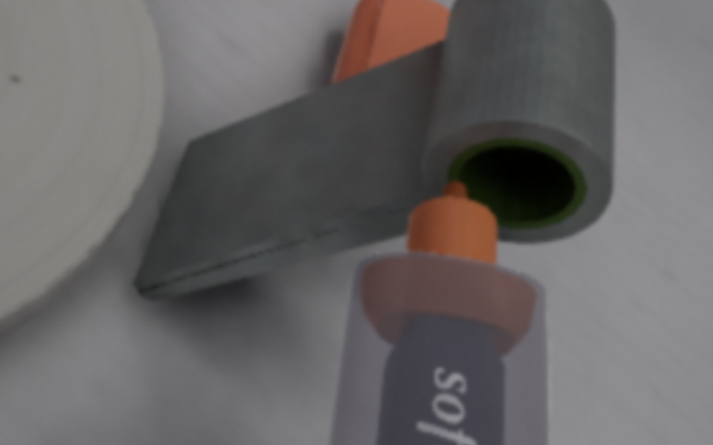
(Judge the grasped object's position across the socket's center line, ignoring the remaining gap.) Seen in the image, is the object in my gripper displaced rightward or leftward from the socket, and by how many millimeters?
Leftward, 8 mm
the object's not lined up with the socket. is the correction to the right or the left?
to the right
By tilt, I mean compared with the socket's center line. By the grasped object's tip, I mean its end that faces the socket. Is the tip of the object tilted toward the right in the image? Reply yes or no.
no
